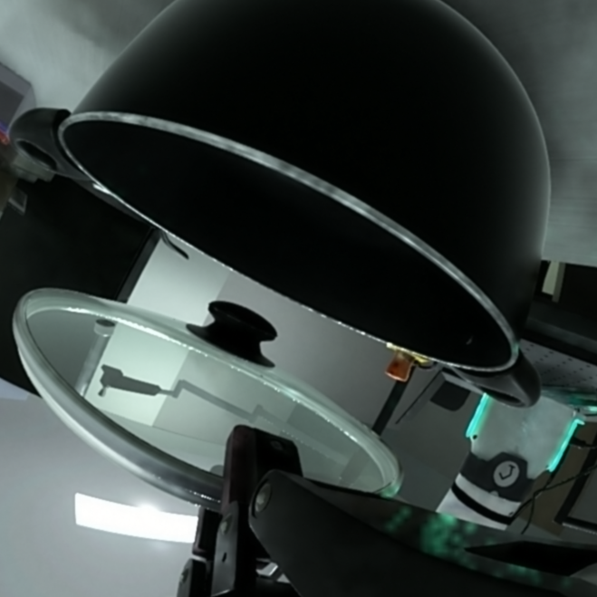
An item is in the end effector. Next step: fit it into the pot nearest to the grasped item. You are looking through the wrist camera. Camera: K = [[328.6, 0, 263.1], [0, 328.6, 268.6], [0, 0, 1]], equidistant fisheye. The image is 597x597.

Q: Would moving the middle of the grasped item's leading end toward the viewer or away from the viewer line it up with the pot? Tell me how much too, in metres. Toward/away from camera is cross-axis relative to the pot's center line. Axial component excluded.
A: Unclear from this view: somewhere between 0.043 m toward and 0.026 m toward. A closer look or another angle would help.

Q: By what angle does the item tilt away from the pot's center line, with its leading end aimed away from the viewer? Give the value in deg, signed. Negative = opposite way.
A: 0

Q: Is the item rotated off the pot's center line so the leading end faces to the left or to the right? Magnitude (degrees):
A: 2° left

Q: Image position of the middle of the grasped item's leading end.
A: (248, 308)

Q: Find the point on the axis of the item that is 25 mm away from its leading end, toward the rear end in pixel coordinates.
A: (230, 344)

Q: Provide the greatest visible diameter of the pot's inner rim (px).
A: 502

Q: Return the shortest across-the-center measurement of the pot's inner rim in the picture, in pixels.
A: 108

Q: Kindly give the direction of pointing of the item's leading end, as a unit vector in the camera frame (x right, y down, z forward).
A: [0.42, -0.90, 0.13]

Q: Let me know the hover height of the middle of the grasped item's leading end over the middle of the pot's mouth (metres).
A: 0.023

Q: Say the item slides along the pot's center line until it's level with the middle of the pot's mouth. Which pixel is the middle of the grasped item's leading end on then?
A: (265, 274)

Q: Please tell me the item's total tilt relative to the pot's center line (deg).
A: 2
